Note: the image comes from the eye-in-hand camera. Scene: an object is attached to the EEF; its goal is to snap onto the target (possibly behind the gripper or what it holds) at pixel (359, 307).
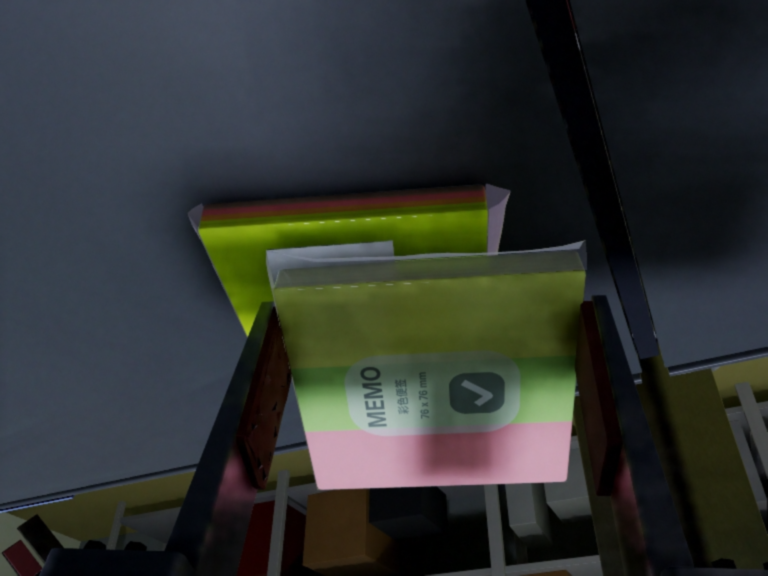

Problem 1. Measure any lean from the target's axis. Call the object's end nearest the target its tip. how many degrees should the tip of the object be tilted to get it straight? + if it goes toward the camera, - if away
+18°
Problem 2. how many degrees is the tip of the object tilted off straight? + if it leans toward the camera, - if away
-18°
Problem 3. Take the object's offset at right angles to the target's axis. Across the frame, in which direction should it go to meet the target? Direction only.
left
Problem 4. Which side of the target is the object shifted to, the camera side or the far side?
The far side, 2.6 mm.
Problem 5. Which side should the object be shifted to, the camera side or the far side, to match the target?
The camera side, 2.6 mm.
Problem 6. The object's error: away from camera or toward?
Away from the camera.
